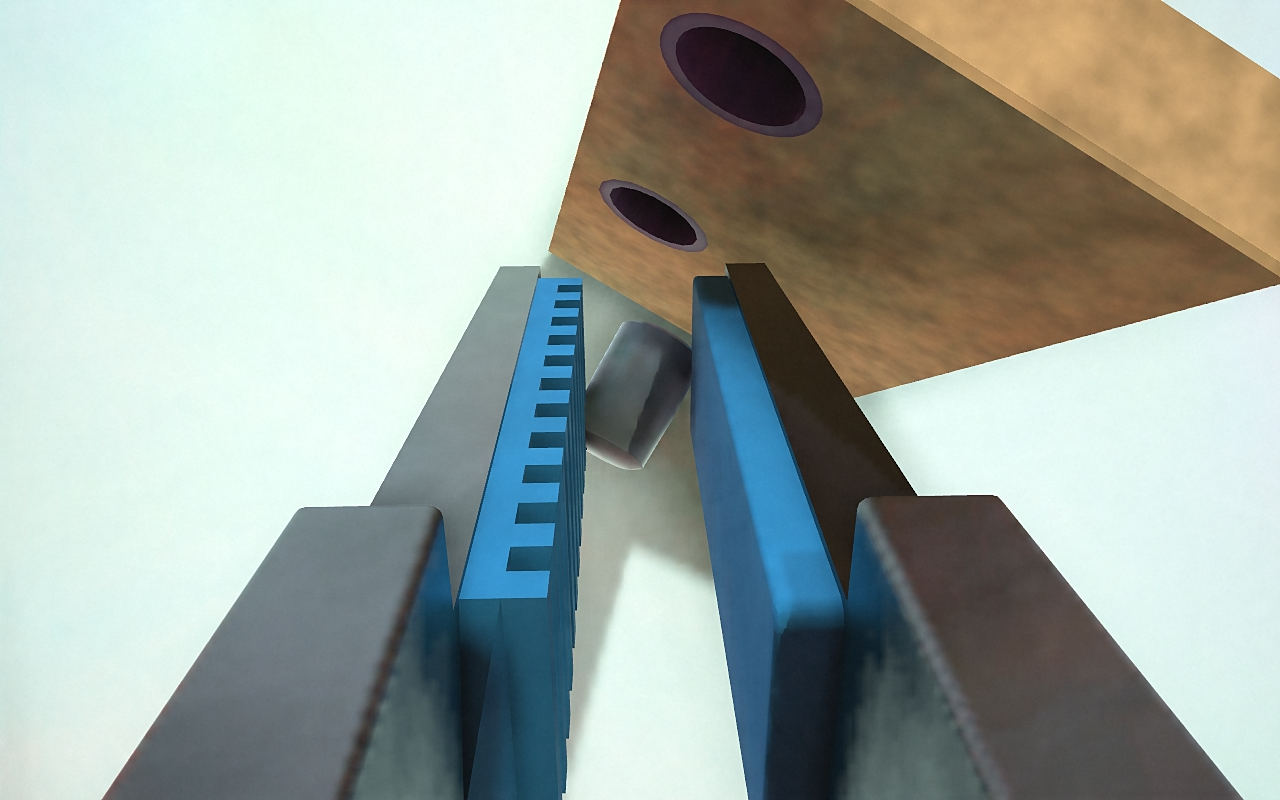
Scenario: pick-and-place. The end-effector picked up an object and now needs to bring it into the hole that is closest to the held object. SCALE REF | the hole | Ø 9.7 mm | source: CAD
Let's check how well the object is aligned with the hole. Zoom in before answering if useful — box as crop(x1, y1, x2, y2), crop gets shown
crop(500, 160, 900, 560)
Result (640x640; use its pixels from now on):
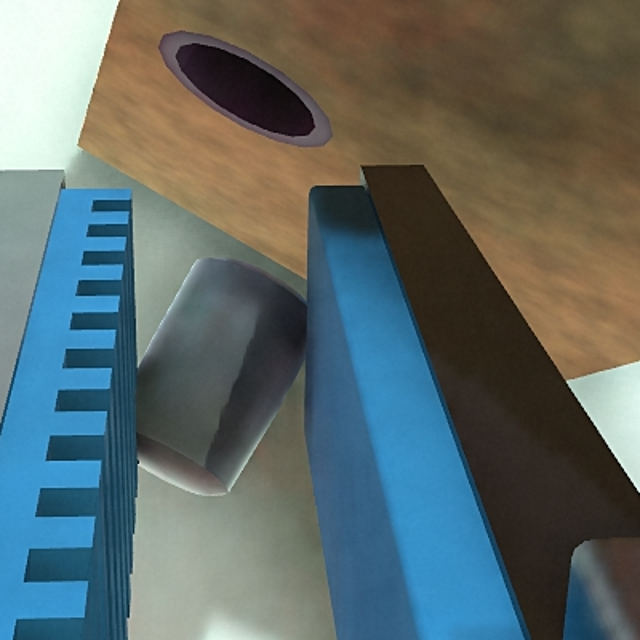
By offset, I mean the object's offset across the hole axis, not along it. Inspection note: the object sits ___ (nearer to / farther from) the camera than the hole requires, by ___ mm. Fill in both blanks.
Nearer to, 3 mm
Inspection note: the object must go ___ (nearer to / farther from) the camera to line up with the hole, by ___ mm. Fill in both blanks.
Farther from, 3 mm
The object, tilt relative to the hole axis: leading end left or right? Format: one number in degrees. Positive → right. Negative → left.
0
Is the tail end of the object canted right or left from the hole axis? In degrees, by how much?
0 degrees
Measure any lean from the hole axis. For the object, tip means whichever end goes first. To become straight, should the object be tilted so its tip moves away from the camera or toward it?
It should be tilted so its tip moves toward the camera.
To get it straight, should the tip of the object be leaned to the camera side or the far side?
Lean it 4° to the camera side.
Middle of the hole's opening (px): (245,91)
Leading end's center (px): (261,289)
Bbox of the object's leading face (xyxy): [197, 249, 325, 327]
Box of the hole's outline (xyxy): [176, 44, 314, 136]
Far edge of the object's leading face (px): (248,306)
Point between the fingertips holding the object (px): (214,312)
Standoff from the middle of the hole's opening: 11 mm
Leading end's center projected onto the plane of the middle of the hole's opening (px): (347,132)
